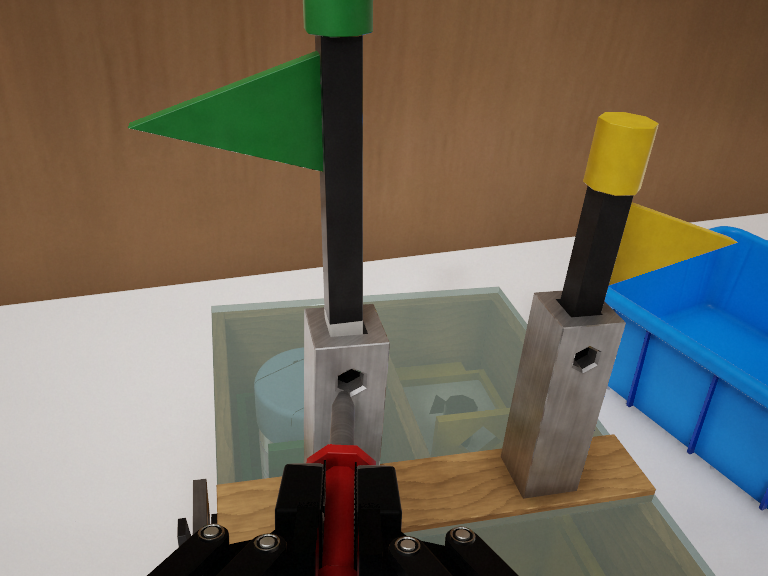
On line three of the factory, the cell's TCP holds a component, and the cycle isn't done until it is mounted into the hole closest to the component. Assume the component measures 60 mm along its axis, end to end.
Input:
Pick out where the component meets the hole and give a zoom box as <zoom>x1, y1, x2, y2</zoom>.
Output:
<zoom>260, 340, 410, 490</zoom>
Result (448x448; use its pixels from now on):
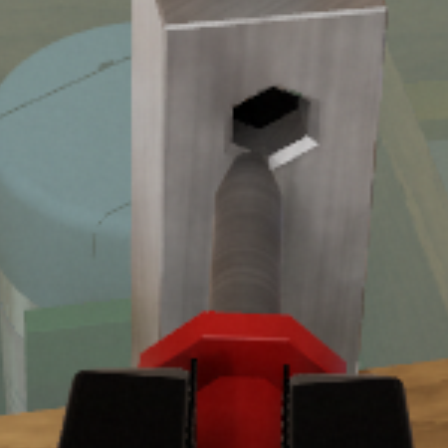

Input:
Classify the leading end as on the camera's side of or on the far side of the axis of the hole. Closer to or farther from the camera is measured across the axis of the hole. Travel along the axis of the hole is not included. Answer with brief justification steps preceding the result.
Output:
Leading end at [250, 164], hole at [271, 126]
Gap along the axis ≈ 0.9 mm
Pushed straight in, it lands at [248, 158]
Its miss has a component of 23.0 px away from the camera
Scale that way ≈ 8.53 px/mm
Offset = 23.0 / 8.53 = 2.7 mm
Final answer: Far side

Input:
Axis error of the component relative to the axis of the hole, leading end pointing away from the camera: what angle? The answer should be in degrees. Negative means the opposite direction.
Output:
3

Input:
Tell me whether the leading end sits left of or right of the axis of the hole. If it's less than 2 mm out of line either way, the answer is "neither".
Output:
Left

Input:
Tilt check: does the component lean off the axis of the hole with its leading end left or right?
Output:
Right

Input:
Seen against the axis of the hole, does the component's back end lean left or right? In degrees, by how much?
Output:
12° left

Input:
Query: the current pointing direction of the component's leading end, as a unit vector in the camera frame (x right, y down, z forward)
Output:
[-0.03, -0.51, 0.86]
